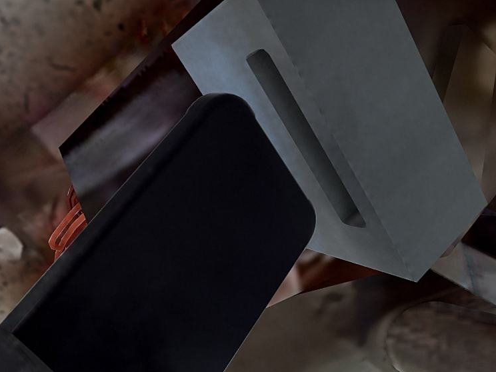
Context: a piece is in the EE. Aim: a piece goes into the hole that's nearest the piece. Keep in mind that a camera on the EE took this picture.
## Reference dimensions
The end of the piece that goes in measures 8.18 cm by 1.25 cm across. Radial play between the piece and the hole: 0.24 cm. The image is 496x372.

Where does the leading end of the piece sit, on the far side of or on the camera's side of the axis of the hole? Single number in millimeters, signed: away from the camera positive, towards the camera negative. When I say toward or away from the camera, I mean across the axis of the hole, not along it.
0

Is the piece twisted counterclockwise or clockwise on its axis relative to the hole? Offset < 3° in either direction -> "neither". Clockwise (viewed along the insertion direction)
Clockwise

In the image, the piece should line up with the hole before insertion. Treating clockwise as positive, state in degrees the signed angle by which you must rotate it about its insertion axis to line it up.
-16°

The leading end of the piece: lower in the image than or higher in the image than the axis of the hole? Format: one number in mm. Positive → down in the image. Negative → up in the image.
-5

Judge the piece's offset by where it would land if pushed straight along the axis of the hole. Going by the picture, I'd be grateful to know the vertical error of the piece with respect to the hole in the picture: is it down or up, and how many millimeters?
Up, 5 mm

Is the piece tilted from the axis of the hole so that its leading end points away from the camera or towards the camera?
Away

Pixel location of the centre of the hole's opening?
(308,145)

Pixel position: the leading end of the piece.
(276,157)

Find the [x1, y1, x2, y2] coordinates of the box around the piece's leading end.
[224, 92, 319, 211]

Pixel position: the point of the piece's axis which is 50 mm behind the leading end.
(201,257)

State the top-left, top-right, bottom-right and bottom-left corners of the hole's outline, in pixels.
(243,56), (264,46), (369,229), (343,224)

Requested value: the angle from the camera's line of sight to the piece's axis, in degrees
64°

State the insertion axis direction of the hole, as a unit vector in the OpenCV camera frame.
[0.73, -0.61, 0.32]

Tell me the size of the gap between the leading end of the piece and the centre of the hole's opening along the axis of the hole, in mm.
14 mm

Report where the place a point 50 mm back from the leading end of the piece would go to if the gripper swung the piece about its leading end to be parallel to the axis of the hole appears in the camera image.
(179,237)
